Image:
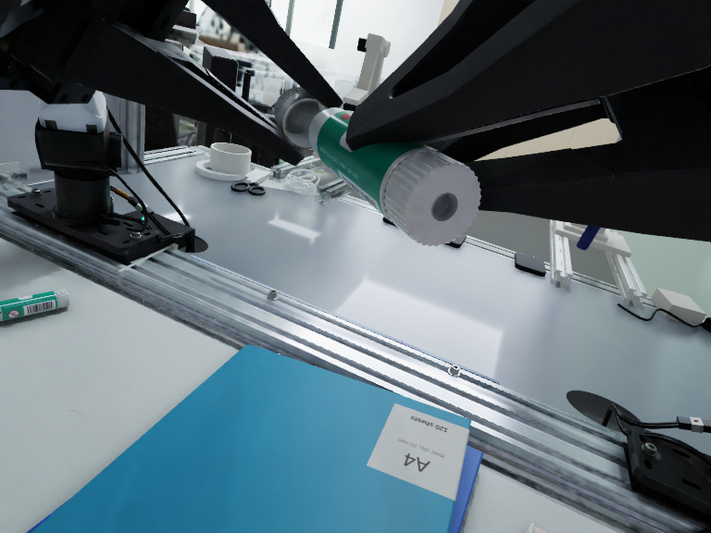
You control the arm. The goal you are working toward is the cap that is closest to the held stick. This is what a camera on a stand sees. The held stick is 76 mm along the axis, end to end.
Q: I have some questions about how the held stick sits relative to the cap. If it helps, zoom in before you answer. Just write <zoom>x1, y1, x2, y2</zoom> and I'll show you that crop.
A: <zoom>250, 30, 440, 220</zoom>
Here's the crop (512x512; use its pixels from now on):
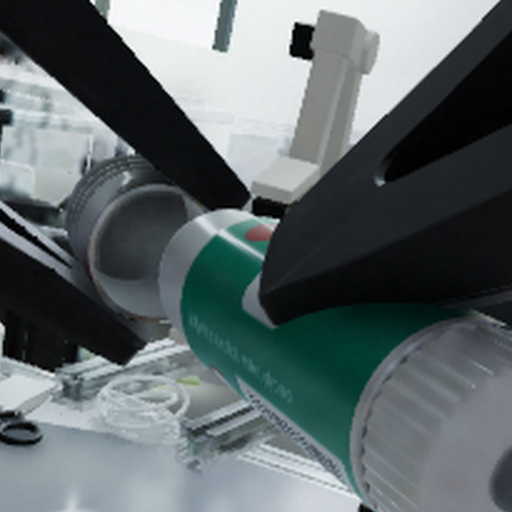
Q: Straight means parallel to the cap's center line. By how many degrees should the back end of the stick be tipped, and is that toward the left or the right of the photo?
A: 4°, toward the left.
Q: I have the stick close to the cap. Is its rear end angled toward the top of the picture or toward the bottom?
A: Top
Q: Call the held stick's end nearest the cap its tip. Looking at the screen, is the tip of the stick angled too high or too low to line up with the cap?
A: Too low
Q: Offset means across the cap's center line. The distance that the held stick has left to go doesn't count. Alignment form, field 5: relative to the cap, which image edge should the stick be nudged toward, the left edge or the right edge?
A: Left edge
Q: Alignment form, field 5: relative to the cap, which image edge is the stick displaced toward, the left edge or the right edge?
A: Right edge
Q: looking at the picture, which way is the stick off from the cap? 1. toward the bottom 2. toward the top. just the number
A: 2
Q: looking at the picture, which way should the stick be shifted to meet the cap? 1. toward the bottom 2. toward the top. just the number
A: 1
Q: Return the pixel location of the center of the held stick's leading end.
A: (215, 274)
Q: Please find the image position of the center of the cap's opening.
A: (156, 255)
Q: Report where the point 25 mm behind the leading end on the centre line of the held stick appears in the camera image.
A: (287, 321)
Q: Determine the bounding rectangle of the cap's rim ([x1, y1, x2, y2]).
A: [94, 190, 217, 316]
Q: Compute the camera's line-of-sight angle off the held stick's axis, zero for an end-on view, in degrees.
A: 22
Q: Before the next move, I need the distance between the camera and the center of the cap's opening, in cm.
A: 18.3 cm
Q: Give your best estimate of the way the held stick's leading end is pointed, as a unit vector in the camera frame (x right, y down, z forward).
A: [-0.37, -0.45, 0.81]
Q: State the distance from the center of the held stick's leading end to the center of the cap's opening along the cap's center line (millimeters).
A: 18.8
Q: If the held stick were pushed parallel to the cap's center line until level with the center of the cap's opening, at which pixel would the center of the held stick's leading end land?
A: (181, 237)
